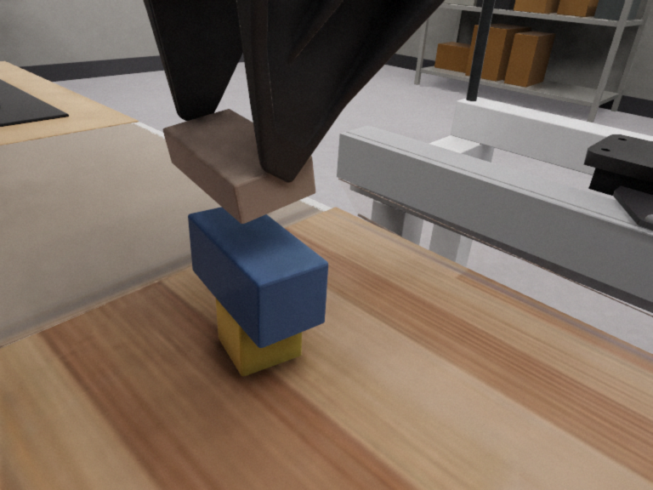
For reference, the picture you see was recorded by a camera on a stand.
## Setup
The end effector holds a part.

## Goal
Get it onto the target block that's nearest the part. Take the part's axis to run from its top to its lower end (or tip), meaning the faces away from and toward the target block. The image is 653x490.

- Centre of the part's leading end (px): (238, 176)
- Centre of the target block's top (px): (253, 235)
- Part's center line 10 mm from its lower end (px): (232, 150)
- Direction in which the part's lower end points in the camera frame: [0.08, 0.81, 0.58]
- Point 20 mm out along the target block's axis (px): (252, 185)
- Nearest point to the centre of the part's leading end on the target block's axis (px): (252, 182)
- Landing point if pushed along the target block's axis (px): (240, 228)
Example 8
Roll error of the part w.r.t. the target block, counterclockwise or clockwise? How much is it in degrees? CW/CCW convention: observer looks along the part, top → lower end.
0°
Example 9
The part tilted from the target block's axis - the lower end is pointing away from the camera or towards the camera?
Away
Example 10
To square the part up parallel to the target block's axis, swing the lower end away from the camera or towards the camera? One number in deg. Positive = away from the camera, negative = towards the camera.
-5
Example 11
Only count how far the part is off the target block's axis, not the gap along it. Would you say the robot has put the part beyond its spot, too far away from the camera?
Yes
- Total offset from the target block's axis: 8 mm
